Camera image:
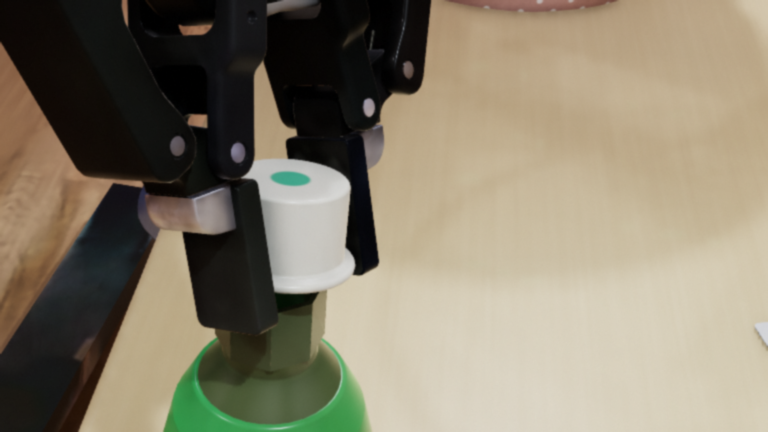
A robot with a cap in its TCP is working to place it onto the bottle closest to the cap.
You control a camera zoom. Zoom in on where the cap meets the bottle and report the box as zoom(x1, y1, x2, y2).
zoom(150, 170, 410, 430)
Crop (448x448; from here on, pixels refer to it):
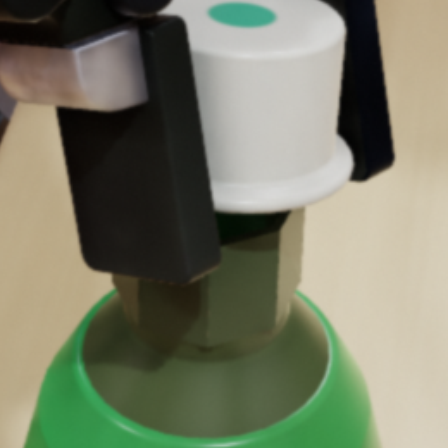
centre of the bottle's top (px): (208, 185)
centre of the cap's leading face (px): (231, 161)
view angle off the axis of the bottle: 51 deg
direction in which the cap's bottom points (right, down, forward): [-0.10, 0.92, 0.38]
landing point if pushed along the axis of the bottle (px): (230, 195)
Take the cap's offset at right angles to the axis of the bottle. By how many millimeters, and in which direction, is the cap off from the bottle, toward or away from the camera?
2 mm toward the camera
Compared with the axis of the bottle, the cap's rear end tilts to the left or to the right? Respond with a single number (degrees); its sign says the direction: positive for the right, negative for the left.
3
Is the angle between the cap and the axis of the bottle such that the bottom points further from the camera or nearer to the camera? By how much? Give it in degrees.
14 deg nearer
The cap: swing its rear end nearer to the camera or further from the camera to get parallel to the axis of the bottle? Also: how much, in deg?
14 deg nearer
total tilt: 14 deg
